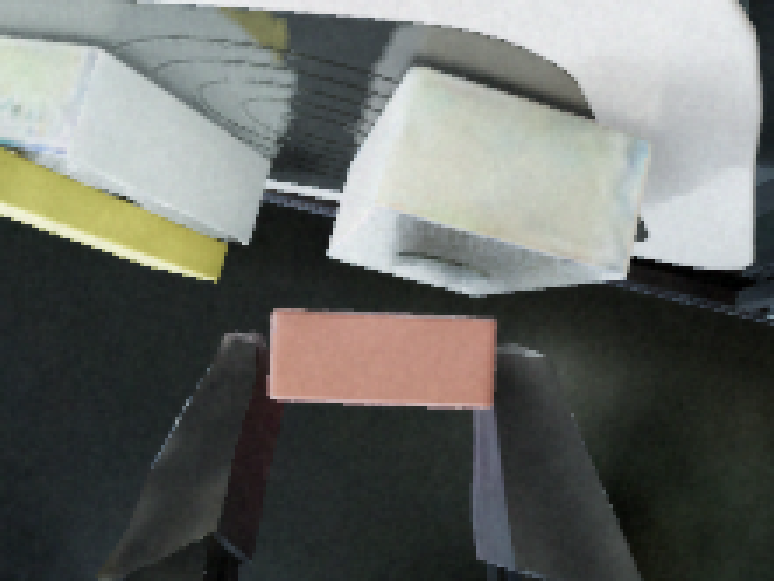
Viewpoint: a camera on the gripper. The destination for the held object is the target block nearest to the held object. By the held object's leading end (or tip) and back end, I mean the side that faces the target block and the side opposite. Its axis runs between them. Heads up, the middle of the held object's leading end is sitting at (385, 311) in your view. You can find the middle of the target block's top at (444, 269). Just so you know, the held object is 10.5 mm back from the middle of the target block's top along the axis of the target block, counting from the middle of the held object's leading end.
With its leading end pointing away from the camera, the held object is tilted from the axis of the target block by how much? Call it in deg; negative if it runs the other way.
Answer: -4

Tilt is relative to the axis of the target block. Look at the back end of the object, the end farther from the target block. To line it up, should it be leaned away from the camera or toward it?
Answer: Toward it

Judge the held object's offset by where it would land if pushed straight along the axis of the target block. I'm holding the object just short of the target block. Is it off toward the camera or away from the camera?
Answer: It's off toward the camera.

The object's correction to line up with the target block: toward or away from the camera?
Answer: Away

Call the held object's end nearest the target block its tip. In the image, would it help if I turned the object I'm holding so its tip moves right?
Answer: Yes

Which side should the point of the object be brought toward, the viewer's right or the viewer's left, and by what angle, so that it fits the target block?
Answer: The viewer's right, 12°

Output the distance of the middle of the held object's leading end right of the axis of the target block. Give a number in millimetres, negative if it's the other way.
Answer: -8

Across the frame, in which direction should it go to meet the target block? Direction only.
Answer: right

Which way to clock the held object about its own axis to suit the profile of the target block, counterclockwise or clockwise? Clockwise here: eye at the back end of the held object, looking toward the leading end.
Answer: clockwise

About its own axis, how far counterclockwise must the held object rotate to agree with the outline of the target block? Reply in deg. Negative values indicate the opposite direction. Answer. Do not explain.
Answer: -9
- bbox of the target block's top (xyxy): [327, 219, 615, 299]
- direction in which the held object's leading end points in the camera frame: [0.04, -1.00, 0.06]
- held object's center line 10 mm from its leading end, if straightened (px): (368, 376)
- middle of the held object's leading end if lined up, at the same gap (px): (430, 330)
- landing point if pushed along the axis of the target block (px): (402, 243)
